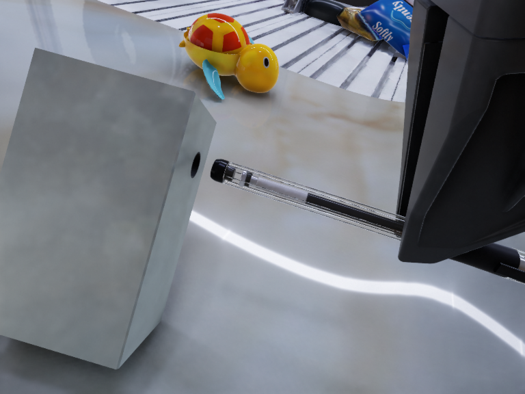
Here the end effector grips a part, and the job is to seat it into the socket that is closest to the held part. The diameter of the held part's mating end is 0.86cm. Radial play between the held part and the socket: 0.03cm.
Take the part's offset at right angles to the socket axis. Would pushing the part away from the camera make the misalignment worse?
No
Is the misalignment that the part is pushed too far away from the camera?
No
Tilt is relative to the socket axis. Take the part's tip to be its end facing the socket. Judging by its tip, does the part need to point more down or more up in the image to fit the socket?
down
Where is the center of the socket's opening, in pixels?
(195, 165)
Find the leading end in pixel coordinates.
(213, 168)
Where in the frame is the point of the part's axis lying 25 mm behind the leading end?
(277, 188)
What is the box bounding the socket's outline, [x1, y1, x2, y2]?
[191, 153, 200, 176]
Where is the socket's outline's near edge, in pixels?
(192, 164)
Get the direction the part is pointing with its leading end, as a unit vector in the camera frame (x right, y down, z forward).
[-0.95, -0.31, 0.04]
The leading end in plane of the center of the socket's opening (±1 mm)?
no
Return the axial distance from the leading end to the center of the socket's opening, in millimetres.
7 mm
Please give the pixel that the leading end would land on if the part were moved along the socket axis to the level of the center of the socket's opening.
(194, 163)
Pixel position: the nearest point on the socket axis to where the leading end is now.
(214, 170)
